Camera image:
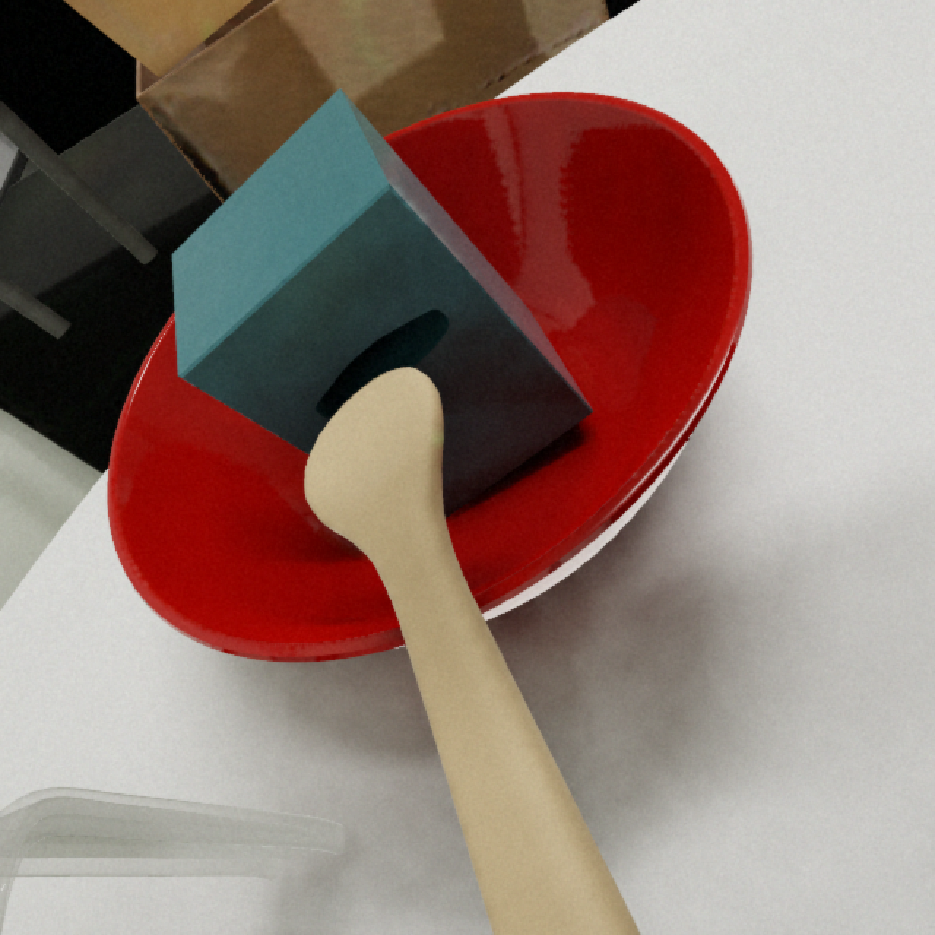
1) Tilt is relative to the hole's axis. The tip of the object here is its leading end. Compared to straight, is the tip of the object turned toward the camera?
No
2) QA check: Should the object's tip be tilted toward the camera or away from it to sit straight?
The tip should be tilted 12° toward the camera.
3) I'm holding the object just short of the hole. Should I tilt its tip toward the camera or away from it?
Toward the camera.
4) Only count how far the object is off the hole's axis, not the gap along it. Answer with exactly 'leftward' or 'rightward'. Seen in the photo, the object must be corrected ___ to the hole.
rightward
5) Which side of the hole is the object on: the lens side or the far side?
the lens side
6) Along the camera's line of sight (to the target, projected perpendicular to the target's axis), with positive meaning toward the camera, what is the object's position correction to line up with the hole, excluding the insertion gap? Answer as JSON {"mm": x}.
{"mm": -6.1}
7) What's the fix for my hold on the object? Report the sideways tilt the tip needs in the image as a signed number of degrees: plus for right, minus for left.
3°
